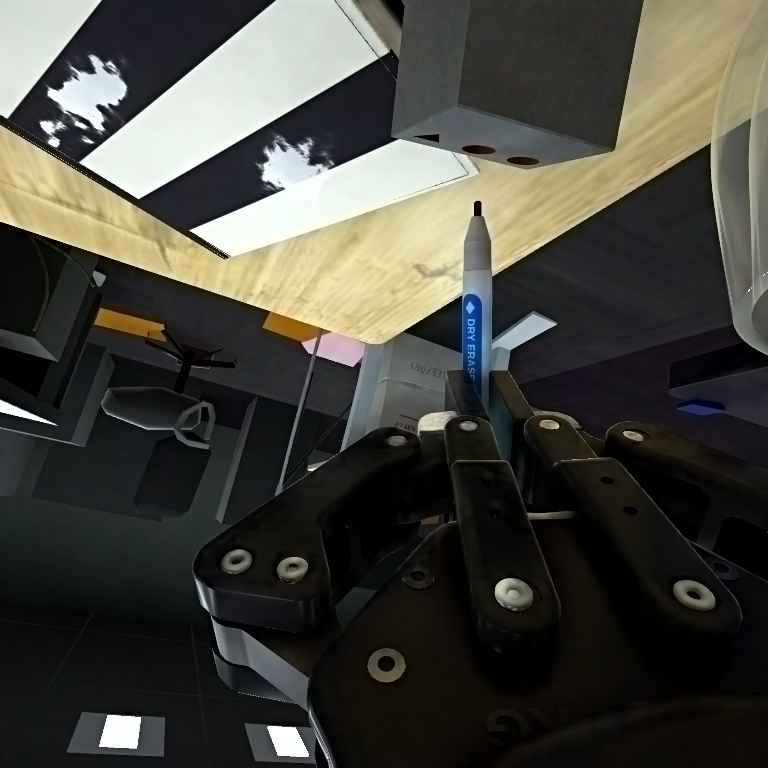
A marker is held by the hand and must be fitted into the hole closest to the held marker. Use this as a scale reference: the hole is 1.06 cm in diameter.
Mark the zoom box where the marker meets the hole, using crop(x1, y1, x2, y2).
crop(340, 90, 590, 340)
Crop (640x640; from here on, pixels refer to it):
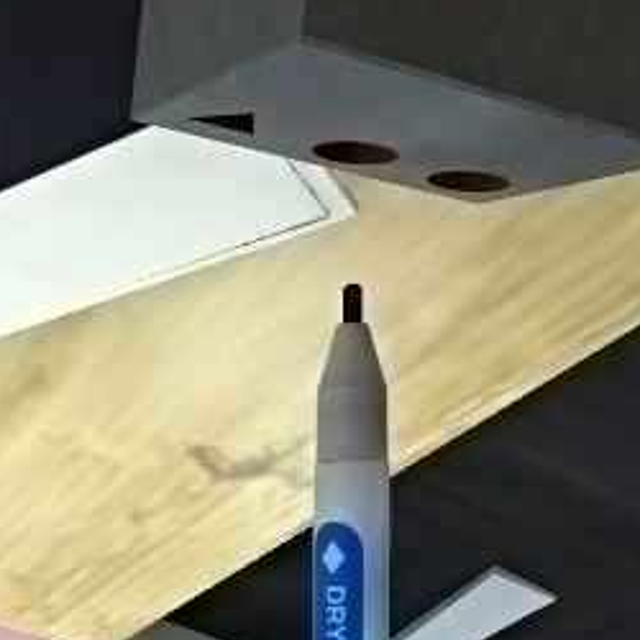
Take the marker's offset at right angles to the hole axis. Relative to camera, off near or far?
Near
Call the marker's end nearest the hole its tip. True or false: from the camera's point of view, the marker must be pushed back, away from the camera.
True
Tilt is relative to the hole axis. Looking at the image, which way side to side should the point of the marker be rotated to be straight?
Right
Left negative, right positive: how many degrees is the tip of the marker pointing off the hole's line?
-8°
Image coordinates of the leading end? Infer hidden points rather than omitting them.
(352, 283)
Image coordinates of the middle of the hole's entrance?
(355, 153)
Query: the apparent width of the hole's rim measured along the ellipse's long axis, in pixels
86 px
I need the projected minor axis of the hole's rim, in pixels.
22 px
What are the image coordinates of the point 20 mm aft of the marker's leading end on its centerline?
(352, 447)
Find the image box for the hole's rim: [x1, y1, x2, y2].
[312, 141, 398, 164]
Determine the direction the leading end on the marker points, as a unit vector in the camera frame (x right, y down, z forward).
[-0.02, -0.99, -0.12]
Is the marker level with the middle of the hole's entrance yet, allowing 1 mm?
no
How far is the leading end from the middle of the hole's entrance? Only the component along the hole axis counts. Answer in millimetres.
16 mm
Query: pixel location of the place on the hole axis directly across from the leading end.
(336, 285)
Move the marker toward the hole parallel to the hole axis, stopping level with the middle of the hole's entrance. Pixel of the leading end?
(371, 149)
